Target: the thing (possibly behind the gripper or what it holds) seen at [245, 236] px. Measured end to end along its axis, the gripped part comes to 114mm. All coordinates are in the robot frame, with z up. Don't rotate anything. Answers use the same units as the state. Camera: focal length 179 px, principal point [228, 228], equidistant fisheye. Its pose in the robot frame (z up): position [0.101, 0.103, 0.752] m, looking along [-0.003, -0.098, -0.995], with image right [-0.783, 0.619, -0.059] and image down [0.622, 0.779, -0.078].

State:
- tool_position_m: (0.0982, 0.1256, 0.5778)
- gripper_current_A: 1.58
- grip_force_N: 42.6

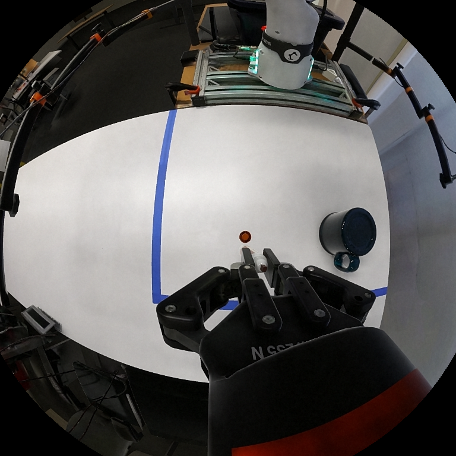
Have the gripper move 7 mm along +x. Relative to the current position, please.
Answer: (0.0070, 0.0000, 0.0000)
